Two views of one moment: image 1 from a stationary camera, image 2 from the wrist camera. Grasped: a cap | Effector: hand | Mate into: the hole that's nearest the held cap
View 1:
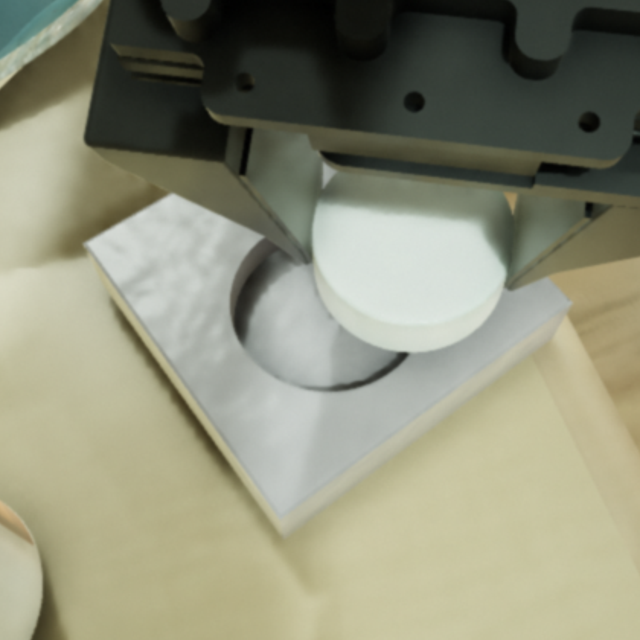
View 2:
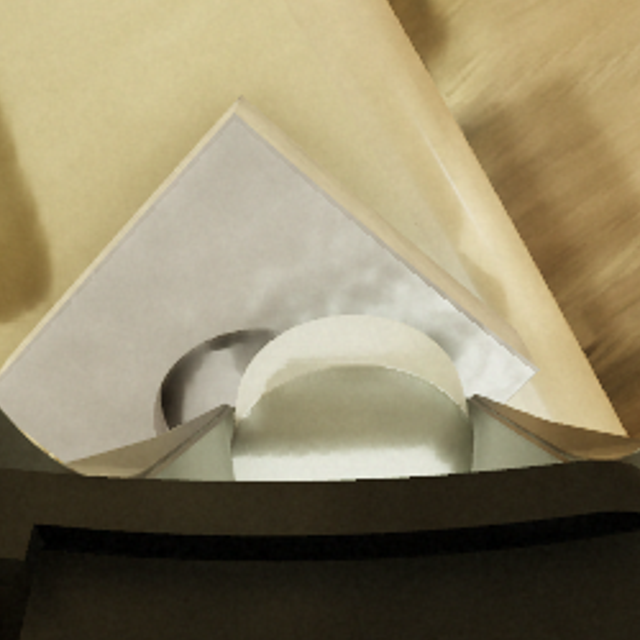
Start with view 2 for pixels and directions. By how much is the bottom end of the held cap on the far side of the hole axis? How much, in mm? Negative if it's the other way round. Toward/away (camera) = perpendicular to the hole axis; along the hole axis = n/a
-8.9

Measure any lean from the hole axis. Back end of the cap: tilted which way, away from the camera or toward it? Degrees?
Away from the camera, 5.3°

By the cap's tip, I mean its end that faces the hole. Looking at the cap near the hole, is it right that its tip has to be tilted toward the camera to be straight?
No

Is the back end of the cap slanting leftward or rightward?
It slants leftward.

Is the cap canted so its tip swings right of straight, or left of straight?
Right
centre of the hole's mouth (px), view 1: x=328, y=299
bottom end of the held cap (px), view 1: x=409, y=262
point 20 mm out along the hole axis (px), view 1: x=329, y=257
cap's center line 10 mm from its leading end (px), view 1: x=411, y=243
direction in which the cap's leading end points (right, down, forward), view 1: [0.01, 0.39, 0.92]
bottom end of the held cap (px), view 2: x=350, y=410
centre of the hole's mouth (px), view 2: x=264, y=427
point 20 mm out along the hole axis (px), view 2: x=261, y=482
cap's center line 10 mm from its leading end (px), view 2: x=352, y=441
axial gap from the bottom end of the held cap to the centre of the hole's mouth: 8.3 mm
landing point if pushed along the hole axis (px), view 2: x=348, y=389
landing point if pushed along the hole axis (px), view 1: x=406, y=279

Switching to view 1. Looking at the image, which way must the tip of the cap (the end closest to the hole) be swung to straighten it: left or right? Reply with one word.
left

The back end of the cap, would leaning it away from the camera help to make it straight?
Yes

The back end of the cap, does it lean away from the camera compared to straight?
No

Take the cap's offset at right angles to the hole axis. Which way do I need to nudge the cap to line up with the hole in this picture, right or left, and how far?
Left, 18.0 mm

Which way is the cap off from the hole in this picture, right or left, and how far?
Right, 18.0 mm
